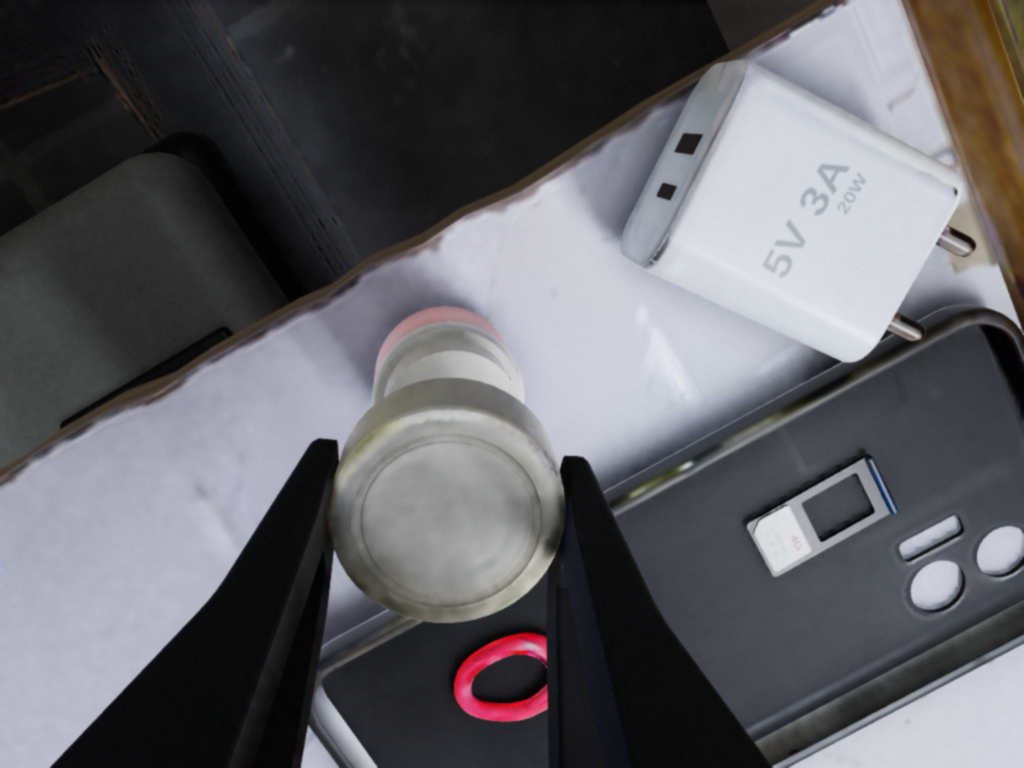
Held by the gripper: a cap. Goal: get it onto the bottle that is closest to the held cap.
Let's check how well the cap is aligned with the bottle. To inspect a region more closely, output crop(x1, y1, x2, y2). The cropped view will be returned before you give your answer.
crop(280, 290, 620, 630)
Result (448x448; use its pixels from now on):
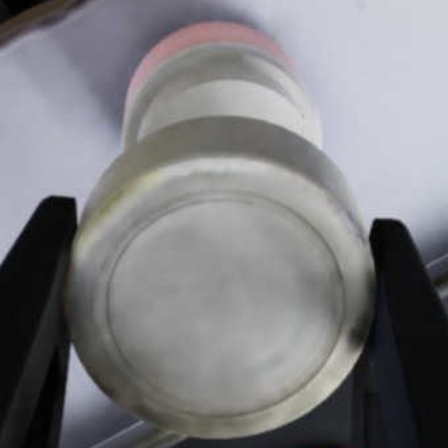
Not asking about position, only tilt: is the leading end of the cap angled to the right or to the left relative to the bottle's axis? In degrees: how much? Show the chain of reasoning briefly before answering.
Leading end at x=222, y=253
10 mm back along its center line: x=219, y=298
If it were straight, that would be at x=226, y=290
The difference has a component of 7.6 px to the left
At about 9.98 px/mm, that's 7.6 / 9.98 = 0.8 mm
Its tail end leans asin(0.8 / 10) = 5° that way, so its leading end points to the right
So: Right, 5°
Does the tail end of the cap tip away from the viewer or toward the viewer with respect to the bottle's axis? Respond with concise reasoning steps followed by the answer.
Leading end at x=222, y=253
10 mm back along its center line: x=219, y=298
If it were straight, that would be at x=226, y=290
The difference has a component of 6.7 px away from the viewer
At about 9.17 px/mm, that's 6.7 / 9.17 = 0.7 mm
Its tail end leans asin(0.7 / 10) = 4° that way, so its leading end points toward the viewer
So: Away
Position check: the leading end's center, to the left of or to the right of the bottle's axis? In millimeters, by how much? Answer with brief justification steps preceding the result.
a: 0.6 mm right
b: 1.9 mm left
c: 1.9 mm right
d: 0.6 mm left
Leading end at x=222, y=253, bottle at x=227, y=171
Gap along the axis ≈ 28.8 mm
Pushed straight on, it lands at x=213, y=170
Its miss has a component of 14.4 px to the left
Scale that way ≈ 7.68 px/mm
Offset = 14.4 / 7.68 = 1.9 mm
So: b
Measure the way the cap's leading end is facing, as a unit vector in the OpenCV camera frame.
[-0.04, -0.35, 0.94]
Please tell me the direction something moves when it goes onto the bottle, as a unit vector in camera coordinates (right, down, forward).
[-0.10, -0.27, 0.96]
